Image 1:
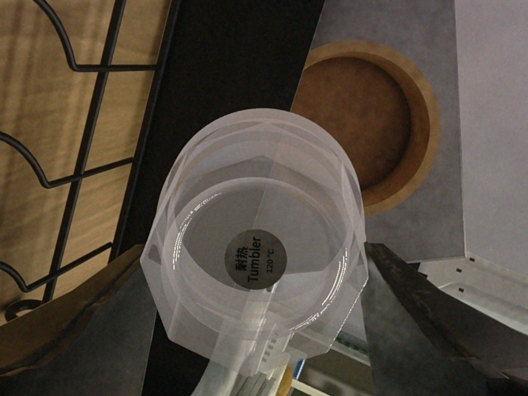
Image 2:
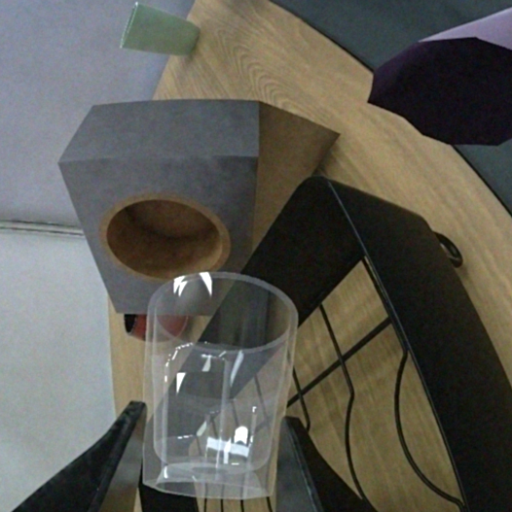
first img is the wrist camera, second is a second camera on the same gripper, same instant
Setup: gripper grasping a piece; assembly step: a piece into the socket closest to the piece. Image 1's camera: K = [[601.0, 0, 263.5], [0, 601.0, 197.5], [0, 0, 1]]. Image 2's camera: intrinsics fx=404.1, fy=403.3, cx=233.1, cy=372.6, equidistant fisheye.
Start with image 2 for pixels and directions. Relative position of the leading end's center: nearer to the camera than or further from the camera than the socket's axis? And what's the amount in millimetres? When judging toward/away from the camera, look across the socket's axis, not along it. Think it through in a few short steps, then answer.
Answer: Leading end at (222, 318), socket at (163, 243)
Gap along the axis ≈ 59.8 mm
Pushed straight in, it lands at (230, 222)
Its miss has a component of 30.2 px nearer to the camera
Scale that way ≈ 1.29 px/mm
Offset = 30.2 / 1.29 = 23.4 mm
=> nearer, 23.4 mm
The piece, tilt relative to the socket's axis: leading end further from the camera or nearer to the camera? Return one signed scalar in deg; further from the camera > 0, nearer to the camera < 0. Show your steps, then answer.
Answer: Leading end at (222, 318)
50 mm back along its center line: (212, 431)
If it were straight, that would be at (214, 431)
The difference has a component of 0.5 px further from the camera
At about 0.81 px/mm, that's 0.5 / 0.81 = 0.6 mm
Its rear end leans asin(0.6 / 50) = 1° that way, so its leading end points nearer to the camera
=> -1
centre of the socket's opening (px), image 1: (351, 131)
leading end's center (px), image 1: (262, 207)
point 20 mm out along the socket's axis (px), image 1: (356, 134)
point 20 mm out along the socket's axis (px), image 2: (157, 270)
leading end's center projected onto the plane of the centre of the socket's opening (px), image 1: (267, 181)
